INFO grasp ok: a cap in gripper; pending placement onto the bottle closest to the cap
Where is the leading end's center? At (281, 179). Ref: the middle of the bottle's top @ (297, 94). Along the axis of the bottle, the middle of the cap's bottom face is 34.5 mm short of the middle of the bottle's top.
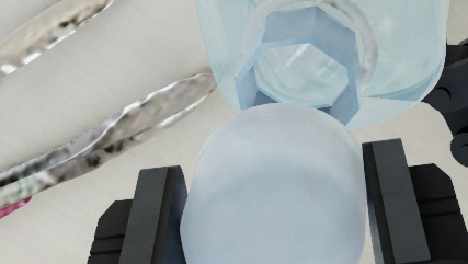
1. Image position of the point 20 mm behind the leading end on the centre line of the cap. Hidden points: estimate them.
(282, 240)
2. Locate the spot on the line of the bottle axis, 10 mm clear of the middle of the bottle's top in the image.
(293, 116)
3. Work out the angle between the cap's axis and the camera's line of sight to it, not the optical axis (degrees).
30.7°
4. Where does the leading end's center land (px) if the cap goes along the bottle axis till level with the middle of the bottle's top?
(296, 95)
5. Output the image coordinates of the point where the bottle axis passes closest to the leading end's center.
(282, 179)
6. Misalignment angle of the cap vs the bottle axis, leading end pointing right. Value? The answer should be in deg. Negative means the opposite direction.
-5.6
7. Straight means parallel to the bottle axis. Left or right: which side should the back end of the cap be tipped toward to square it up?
Left
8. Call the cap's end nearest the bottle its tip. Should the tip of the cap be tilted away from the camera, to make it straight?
No
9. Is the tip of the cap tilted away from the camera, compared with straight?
Yes
